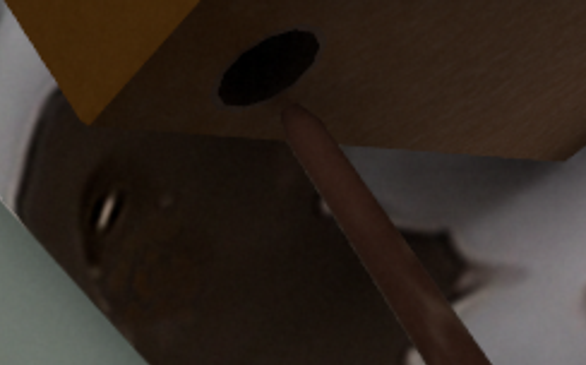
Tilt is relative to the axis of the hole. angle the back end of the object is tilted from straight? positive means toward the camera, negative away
-4°
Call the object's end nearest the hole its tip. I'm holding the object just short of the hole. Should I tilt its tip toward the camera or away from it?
Away from the camera.
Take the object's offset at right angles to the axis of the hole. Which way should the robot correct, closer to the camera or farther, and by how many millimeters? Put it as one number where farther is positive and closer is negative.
-6 mm
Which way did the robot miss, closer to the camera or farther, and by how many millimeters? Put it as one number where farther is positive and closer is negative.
+6 mm
